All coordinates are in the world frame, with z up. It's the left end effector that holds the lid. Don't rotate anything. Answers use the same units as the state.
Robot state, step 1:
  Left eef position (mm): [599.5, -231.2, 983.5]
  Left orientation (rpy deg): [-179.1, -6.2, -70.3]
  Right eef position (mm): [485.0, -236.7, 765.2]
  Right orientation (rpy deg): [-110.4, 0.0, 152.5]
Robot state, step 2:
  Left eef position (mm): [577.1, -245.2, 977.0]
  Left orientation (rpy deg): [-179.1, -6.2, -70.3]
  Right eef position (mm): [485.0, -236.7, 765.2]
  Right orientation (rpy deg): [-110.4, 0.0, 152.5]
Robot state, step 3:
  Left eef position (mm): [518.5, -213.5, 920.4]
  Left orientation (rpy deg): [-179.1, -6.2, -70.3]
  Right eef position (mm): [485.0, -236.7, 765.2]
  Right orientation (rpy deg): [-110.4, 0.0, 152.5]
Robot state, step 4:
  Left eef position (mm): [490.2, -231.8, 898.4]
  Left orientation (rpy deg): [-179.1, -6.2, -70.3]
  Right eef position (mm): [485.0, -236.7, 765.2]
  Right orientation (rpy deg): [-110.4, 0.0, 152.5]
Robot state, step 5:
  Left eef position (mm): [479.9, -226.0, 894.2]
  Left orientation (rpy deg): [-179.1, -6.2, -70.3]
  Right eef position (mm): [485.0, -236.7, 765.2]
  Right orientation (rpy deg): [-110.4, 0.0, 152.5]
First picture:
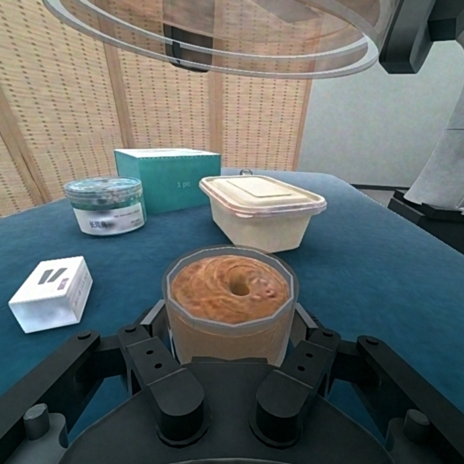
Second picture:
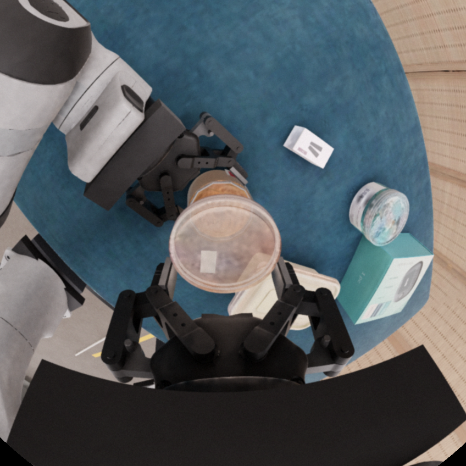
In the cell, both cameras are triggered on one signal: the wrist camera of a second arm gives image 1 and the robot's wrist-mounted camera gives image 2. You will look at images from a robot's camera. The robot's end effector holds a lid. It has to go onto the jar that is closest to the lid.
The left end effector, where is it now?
[479.9, -226.0, 894.2]
